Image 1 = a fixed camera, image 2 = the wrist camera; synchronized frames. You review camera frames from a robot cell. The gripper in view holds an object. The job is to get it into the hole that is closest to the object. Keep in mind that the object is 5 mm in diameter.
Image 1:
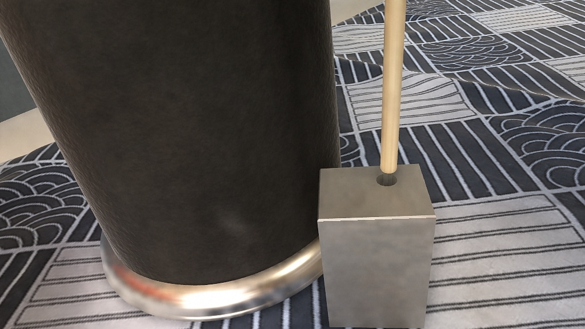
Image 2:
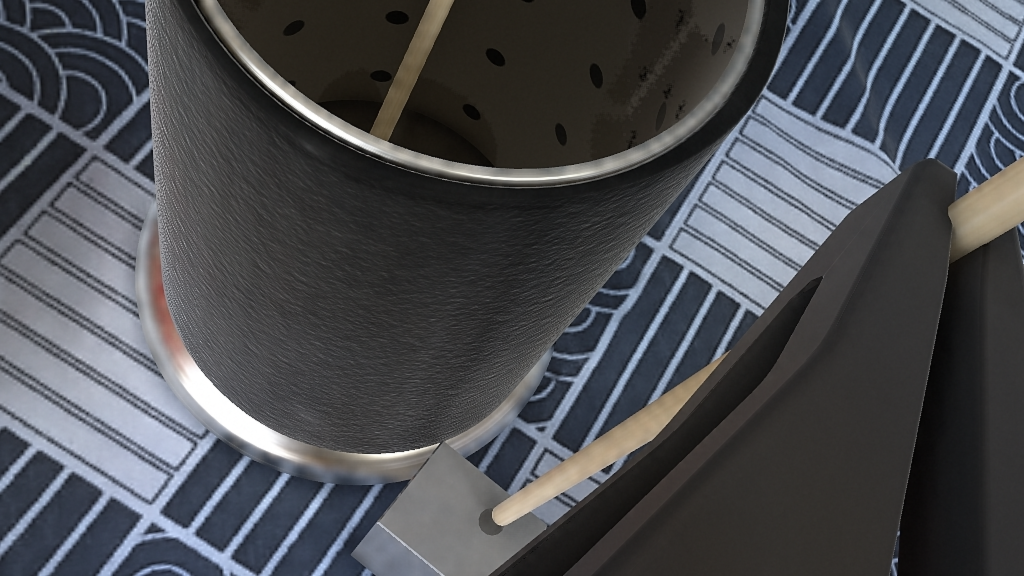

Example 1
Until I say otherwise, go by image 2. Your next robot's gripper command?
Shift the object 1.7 mm left and 1.1 mm down in the image. Then guide it straight in.
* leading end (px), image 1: [388, 169]
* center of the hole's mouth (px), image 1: [386, 179]
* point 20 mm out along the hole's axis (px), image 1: [387, 122]
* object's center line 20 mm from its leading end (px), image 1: [390, 111]
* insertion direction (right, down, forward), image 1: [0.12, 0.82, 0.55]
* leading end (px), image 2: [501, 515]
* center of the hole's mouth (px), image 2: [491, 521]
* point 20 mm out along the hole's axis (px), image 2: [513, 505]
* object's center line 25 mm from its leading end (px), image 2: [529, 498]
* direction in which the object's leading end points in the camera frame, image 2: [-0.24, 0.33, 0.91]
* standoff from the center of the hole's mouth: 2.4 mm
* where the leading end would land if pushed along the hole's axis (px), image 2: [499, 517]
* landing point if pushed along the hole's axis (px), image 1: [388, 176]

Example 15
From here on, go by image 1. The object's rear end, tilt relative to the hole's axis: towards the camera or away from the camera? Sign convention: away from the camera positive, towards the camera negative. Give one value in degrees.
-2
